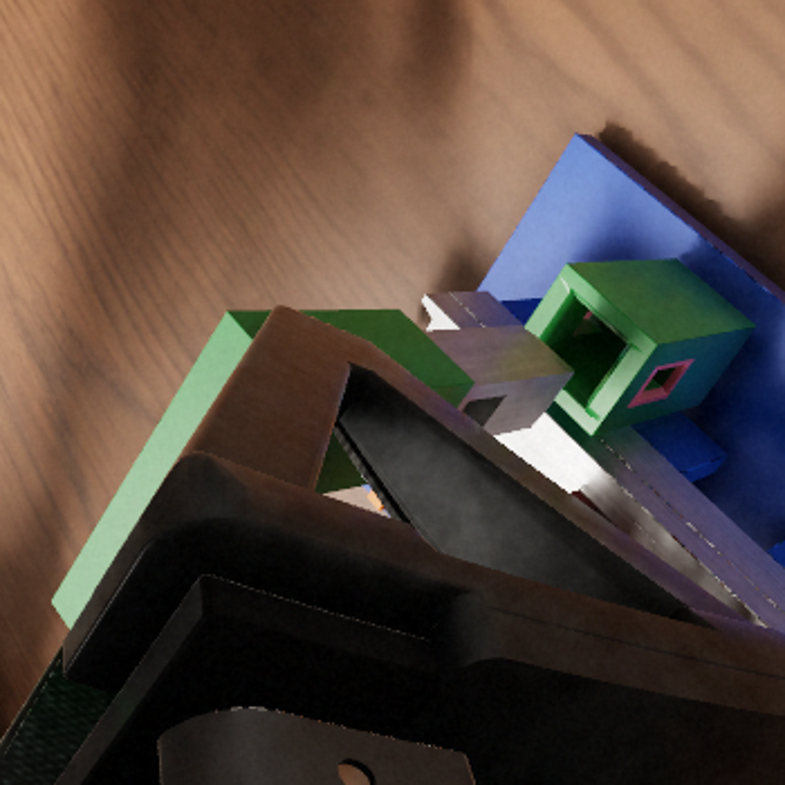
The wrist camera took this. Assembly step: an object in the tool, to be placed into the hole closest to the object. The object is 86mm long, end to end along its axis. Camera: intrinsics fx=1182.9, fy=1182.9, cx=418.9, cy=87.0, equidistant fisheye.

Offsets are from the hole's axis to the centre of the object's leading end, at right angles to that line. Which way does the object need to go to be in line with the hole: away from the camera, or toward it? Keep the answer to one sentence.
It needs to go toward the camera.
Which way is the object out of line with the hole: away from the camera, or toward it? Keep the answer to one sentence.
It is out of line away from the camera.
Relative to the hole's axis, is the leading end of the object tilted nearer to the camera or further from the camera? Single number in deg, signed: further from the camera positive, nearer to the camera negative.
+5.5
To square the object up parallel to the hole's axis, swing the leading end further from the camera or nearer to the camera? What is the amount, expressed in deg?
5.5° nearer
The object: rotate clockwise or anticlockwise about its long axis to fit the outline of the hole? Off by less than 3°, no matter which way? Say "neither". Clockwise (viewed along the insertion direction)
neither
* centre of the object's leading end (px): (539, 374)
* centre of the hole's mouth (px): (578, 349)
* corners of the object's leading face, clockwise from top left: (535, 332), (578, 370), (543, 417), (502, 378)
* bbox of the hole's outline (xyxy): [530, 291, 629, 407]
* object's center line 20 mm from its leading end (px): (486, 382)
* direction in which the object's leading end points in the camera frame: [0.55, 0.14, 0.82]
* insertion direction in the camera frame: [0.62, 0.10, 0.78]
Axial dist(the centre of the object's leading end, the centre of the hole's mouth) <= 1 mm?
no
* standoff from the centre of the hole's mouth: 12.9 mm
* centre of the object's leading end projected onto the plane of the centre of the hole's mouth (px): (574, 368)
